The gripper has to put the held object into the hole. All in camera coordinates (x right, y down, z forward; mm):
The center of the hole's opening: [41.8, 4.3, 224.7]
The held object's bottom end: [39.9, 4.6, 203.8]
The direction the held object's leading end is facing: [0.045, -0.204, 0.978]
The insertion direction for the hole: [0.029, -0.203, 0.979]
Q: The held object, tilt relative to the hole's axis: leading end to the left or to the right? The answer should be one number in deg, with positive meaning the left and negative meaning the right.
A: -1
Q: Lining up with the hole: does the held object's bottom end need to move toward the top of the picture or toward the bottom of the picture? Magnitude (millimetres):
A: Down, 3.9 mm
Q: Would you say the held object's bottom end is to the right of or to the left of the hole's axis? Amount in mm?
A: Left, 1.2 mm
